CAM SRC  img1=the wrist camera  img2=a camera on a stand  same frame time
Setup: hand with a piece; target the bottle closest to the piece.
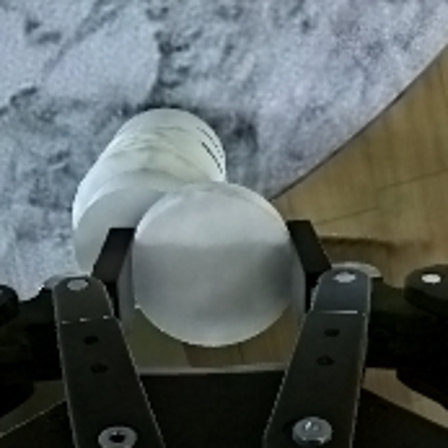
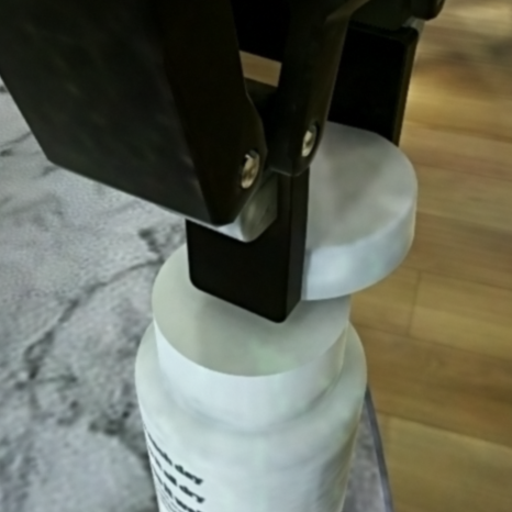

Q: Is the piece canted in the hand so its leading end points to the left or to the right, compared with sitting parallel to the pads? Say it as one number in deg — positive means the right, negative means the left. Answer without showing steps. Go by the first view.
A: 0.8
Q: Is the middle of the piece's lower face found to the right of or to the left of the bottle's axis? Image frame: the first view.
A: right
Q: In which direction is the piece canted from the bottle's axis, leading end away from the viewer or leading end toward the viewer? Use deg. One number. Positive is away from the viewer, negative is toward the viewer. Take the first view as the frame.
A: 4.8
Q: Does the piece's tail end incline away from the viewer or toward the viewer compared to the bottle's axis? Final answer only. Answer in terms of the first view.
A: toward
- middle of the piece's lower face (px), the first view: [212, 257]
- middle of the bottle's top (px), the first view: [140, 250]
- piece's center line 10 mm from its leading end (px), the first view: [212, 270]
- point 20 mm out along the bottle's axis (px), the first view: [131, 281]
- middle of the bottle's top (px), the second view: [251, 292]
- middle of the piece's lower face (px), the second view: [305, 224]
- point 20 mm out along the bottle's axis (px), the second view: [252, 220]
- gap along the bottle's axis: 3 mm
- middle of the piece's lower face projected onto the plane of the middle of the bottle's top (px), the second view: [304, 232]
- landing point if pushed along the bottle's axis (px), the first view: [212, 254]
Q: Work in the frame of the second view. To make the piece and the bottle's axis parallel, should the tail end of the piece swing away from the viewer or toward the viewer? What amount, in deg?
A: toward, 2.5°
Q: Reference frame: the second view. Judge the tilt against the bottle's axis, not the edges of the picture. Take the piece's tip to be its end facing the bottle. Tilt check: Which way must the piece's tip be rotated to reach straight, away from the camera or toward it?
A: The tip must be rotated 2.5° away from the camera.
